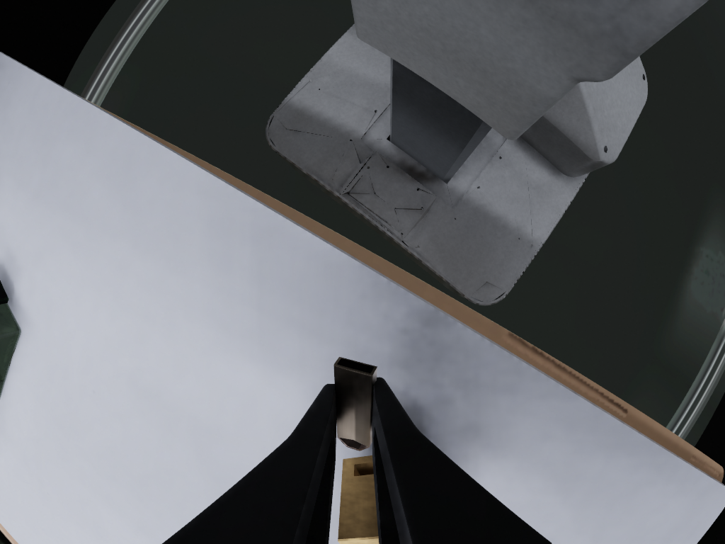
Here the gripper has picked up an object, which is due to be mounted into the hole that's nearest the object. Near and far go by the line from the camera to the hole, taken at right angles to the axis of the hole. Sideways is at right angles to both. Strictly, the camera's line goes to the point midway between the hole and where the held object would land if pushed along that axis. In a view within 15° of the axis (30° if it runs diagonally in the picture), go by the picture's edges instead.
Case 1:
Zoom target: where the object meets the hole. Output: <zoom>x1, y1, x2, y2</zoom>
<zoom>260, 340, 440, 520</zoom>
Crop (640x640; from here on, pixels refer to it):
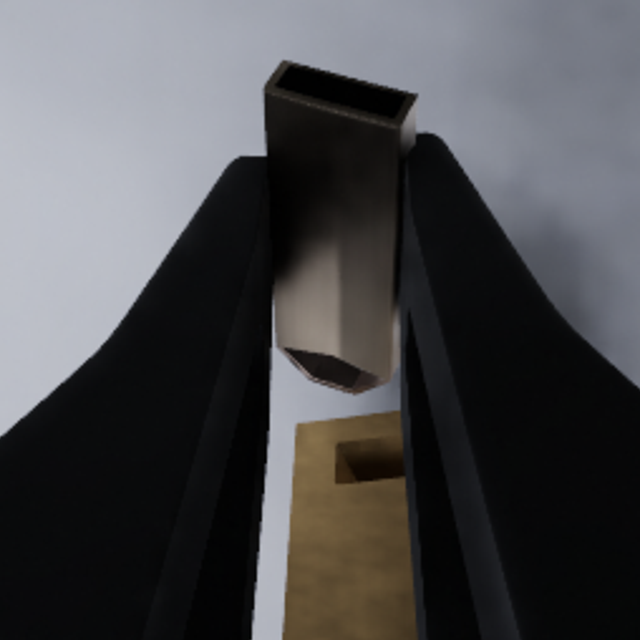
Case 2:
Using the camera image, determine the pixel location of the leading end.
(340, 372)
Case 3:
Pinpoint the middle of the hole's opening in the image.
(392, 456)
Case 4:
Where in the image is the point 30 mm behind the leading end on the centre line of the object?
(340, 158)
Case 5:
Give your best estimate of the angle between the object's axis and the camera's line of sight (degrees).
37°
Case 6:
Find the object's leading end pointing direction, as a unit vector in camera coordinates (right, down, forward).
[-0.01, 0.90, 0.44]
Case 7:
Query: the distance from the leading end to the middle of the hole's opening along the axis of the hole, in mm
22.1 mm
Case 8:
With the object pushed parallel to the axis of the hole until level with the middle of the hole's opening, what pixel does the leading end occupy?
(394, 482)
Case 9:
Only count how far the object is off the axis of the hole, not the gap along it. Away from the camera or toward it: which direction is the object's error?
Toward the camera.
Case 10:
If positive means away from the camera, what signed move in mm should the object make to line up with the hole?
+3.4 mm
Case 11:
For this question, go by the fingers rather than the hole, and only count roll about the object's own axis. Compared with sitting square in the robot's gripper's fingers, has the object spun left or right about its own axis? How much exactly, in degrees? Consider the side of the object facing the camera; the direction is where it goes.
Left, 22°
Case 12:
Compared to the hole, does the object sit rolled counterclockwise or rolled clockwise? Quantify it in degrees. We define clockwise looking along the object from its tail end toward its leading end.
Clockwise, 20°
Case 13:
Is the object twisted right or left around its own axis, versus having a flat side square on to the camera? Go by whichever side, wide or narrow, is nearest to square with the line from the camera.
Left
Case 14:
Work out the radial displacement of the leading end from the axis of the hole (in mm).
3.5 mm
